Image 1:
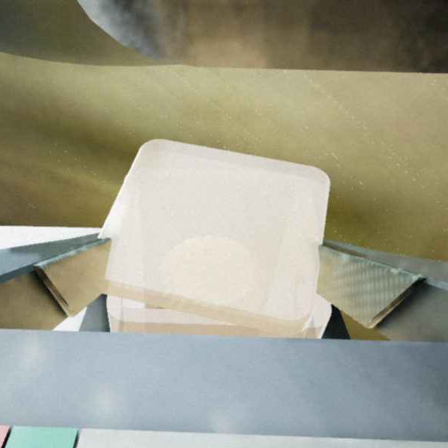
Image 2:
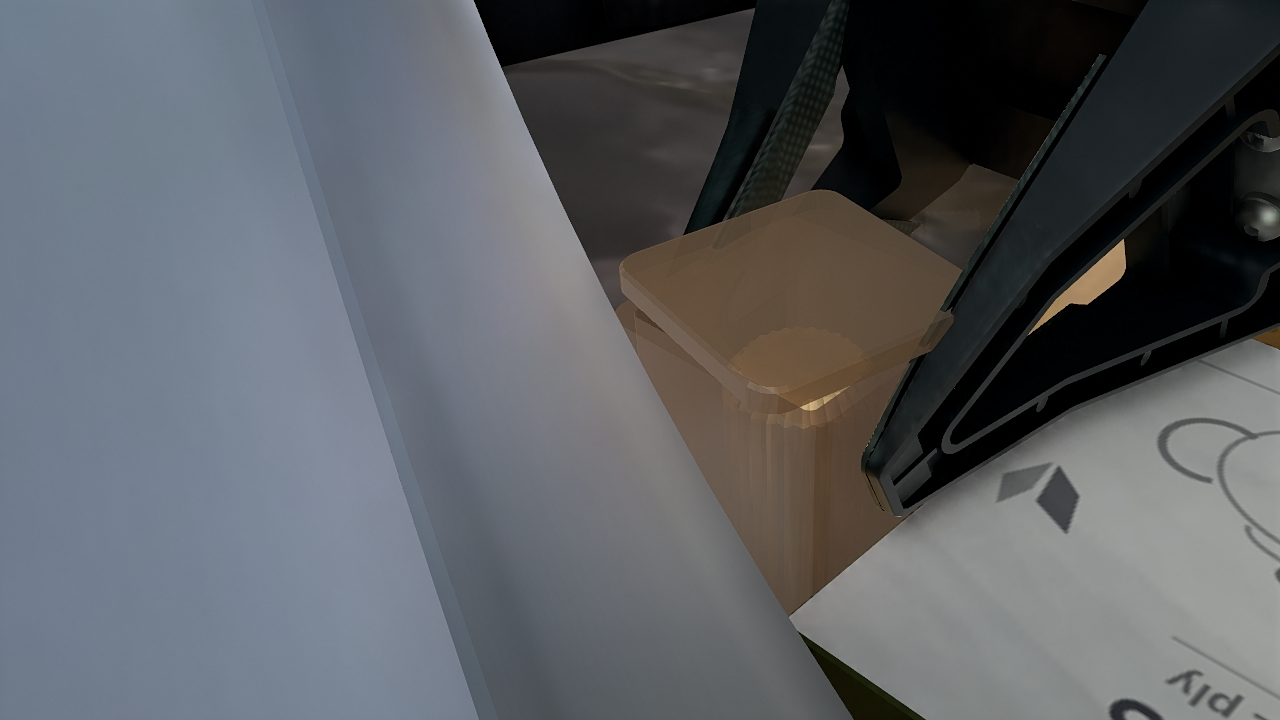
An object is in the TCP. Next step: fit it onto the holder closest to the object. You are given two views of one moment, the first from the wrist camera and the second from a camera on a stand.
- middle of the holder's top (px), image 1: (217, 237)
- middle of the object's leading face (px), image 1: (214, 230)
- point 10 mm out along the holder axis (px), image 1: (221, 202)
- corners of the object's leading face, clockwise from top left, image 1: (145, 147), (328, 181), (308, 341), (80, 288)
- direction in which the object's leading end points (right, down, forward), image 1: [-0.01, 0.64, 0.77]
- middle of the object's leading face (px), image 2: (799, 299)
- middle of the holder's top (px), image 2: (797, 307)
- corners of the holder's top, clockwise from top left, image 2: (601, 314), (784, 209), (999, 300), (813, 435)
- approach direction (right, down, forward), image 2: [0.08, 0.80, 0.59]
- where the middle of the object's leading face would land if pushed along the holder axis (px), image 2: (799, 310)
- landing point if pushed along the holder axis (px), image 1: (214, 236)

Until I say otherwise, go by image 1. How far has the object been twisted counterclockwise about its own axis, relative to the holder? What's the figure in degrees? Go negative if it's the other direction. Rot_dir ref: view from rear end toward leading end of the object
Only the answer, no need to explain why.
-13

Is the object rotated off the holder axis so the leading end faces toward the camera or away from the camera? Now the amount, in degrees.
away, 1°

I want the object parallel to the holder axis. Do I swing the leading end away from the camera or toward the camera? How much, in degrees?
toward, 1°

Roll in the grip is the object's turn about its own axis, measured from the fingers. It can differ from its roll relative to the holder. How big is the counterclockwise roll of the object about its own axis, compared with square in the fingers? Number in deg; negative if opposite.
-13

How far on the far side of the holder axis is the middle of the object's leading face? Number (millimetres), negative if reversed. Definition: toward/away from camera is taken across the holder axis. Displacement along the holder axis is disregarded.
0
